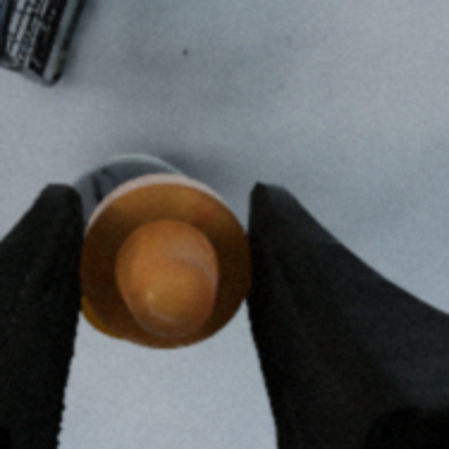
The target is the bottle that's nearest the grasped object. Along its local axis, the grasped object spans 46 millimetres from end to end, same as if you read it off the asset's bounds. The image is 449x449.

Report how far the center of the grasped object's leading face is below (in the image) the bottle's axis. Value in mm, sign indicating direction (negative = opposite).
-11
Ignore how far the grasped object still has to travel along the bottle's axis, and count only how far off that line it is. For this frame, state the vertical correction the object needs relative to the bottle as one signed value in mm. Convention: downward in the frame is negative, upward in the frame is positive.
-11 mm
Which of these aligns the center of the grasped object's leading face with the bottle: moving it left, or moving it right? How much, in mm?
left, 7 mm
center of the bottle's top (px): [130, 287]
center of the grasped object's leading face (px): [163, 251]
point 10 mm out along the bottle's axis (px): [129, 298]
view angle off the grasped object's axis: 9 deg
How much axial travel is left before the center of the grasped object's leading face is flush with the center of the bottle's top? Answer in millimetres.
Can't tell exactly from nearly end-on: probably 8 to 24 mm. A side view would help.
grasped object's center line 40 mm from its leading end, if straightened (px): [174, 297]
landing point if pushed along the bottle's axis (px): [160, 240]
